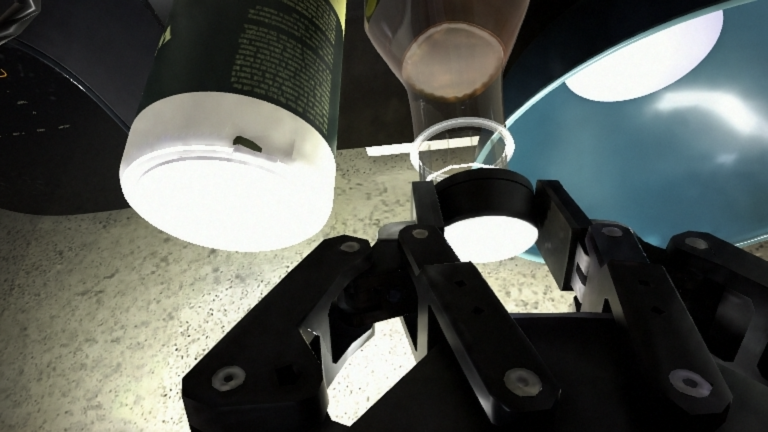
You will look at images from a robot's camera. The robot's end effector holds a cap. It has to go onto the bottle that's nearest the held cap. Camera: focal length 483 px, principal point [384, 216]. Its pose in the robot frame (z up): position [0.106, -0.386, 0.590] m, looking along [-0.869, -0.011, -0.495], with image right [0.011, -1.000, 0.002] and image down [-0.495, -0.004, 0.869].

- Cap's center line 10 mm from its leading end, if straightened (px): [481, 221]
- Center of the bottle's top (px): [464, 189]

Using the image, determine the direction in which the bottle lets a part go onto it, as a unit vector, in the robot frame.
[0.00, 0.00, -1.00]

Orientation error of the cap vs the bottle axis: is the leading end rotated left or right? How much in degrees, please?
Left, 1 deg

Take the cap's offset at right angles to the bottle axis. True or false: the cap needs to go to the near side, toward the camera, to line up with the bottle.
True
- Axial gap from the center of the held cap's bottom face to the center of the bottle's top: 3 mm
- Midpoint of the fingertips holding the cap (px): [480, 205]
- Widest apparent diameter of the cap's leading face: 108 px
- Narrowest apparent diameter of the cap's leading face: 56 px

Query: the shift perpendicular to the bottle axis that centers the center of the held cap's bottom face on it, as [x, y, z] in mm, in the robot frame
[0.7, 4.8, 0.0]
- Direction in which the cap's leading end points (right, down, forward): [-0.01, -0.86, 0.51]
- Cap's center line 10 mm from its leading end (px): [481, 221]
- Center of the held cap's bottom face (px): [478, 197]
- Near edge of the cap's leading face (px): [475, 166]

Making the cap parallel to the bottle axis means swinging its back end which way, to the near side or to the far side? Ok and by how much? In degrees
Far side, 1 deg
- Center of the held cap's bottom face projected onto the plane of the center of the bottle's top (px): [477, 190]
